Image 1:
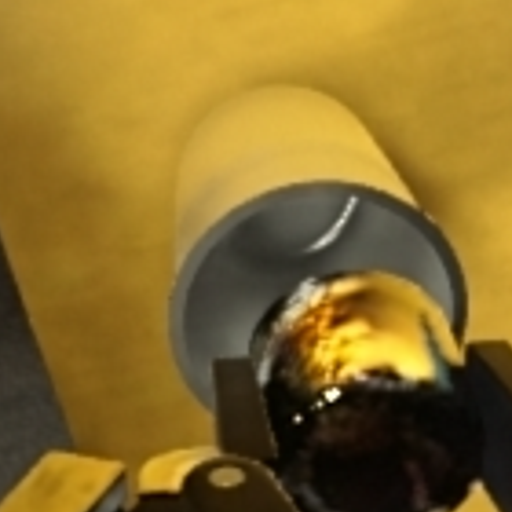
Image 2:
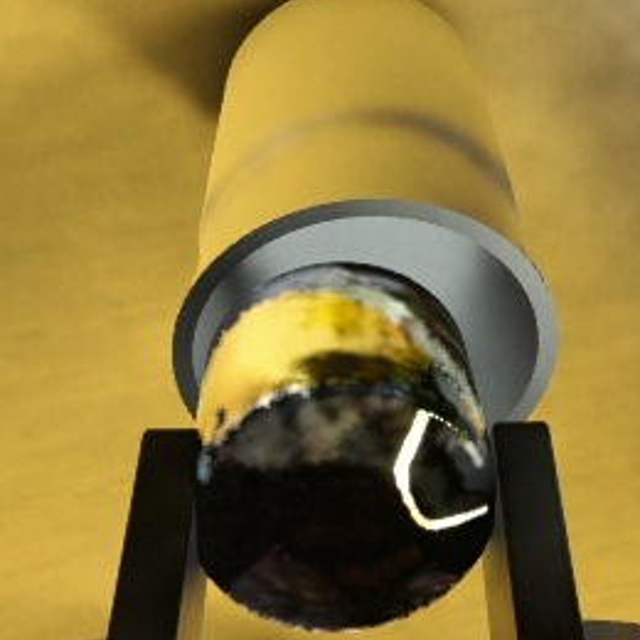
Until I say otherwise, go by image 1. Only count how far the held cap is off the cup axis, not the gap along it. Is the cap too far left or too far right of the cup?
right

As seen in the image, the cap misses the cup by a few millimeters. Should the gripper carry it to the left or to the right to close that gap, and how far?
To the left, 4 mm

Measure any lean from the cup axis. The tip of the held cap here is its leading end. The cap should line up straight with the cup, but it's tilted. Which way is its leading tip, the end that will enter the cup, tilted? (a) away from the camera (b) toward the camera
b

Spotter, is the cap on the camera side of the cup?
No

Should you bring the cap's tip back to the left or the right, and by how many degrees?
The left, 3°
